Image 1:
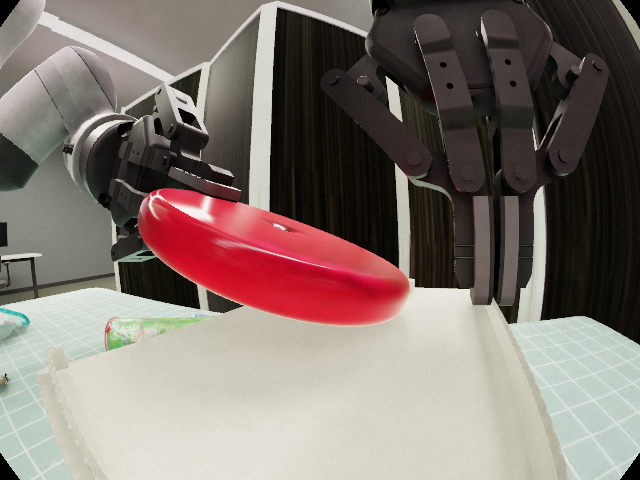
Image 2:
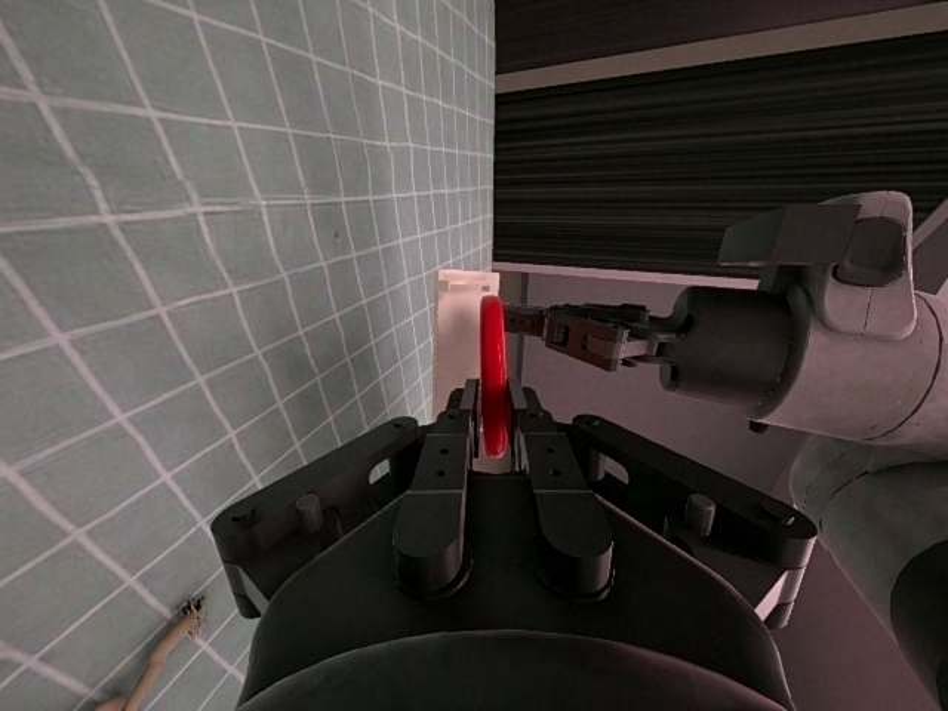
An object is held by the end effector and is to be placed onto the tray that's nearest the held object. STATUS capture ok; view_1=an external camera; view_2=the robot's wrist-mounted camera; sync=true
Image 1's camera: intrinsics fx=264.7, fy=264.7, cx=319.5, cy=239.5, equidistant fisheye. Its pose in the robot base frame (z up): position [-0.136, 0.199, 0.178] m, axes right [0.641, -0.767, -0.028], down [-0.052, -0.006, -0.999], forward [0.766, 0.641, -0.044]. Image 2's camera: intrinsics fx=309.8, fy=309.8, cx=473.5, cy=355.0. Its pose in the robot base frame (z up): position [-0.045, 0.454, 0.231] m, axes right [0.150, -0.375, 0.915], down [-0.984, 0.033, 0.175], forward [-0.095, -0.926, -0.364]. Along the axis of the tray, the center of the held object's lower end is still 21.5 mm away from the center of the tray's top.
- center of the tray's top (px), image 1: (339, 336)
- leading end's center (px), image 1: (272, 258)
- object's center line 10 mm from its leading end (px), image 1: (281, 232)
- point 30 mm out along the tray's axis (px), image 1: (337, 234)
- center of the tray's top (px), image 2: (470, 370)
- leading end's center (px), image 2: (482, 375)
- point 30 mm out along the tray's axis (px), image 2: (508, 378)
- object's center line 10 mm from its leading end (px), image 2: (498, 375)
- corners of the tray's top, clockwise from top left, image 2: (439, 270), (500, 268), (487, 425), (433, 493)
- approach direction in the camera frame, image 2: [-0.91, -0.17, 0.36]
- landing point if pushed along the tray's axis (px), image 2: (451, 369)
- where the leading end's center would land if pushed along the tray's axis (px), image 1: (275, 314)
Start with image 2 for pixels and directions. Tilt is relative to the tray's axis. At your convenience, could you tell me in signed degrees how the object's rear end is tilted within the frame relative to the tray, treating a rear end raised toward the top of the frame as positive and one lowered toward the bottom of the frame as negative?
+13°
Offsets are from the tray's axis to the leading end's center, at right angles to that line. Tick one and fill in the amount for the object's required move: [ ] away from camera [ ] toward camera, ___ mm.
Away from camera, 31.9 mm
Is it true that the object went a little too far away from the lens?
No
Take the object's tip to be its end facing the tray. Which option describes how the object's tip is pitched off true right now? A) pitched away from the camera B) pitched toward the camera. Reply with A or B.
B
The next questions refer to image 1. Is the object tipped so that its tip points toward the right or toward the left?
Its tip points toward the left.
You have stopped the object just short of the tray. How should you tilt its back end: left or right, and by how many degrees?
Left, 21°
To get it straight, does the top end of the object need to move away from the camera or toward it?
Away
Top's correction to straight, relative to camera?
6° away from the camera.
